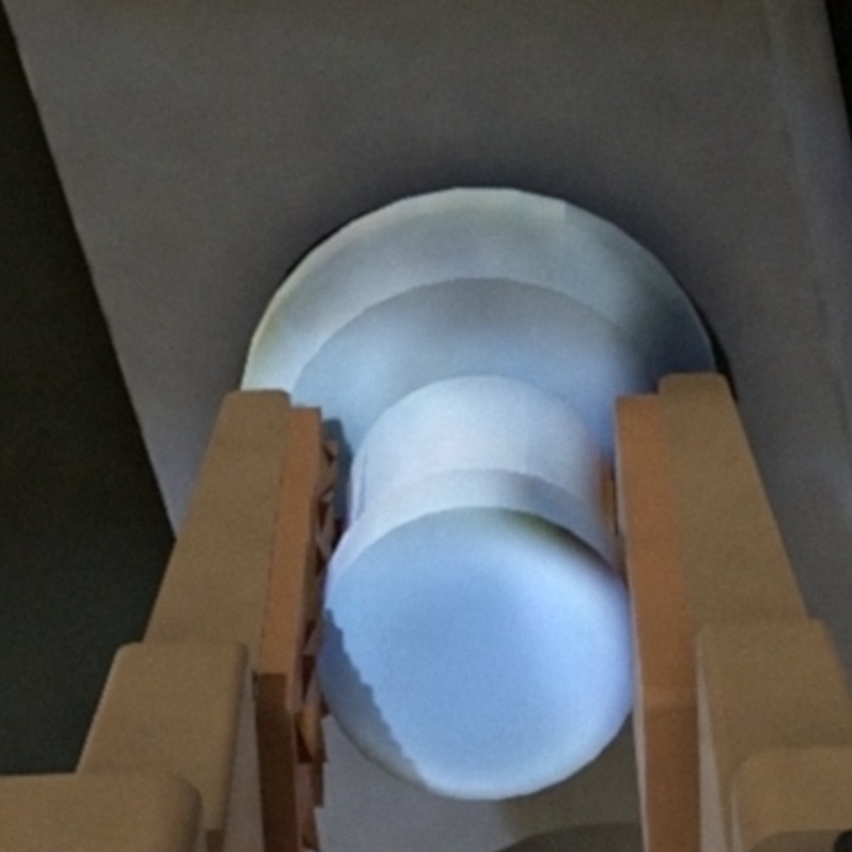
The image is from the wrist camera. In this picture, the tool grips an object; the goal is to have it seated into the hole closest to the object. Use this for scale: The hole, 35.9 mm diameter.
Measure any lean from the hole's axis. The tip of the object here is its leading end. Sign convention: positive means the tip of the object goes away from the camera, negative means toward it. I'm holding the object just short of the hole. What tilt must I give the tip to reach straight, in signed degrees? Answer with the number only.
-14.3
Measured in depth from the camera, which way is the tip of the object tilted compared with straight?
Away from the camera
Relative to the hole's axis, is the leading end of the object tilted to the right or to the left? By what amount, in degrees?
left, 6.6 deg
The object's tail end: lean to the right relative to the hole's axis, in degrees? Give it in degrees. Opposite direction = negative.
6.6
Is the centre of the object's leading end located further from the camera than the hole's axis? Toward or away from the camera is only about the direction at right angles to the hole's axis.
no
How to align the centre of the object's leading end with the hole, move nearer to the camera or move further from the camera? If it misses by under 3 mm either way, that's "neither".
further
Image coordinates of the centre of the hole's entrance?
(492, 401)
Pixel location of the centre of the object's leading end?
(480, 413)
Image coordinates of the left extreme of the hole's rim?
(255, 333)
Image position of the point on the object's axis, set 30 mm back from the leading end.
(479, 629)
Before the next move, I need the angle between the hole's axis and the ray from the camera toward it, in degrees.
38.4 deg
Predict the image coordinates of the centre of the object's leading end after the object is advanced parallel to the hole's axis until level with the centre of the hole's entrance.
(499, 348)
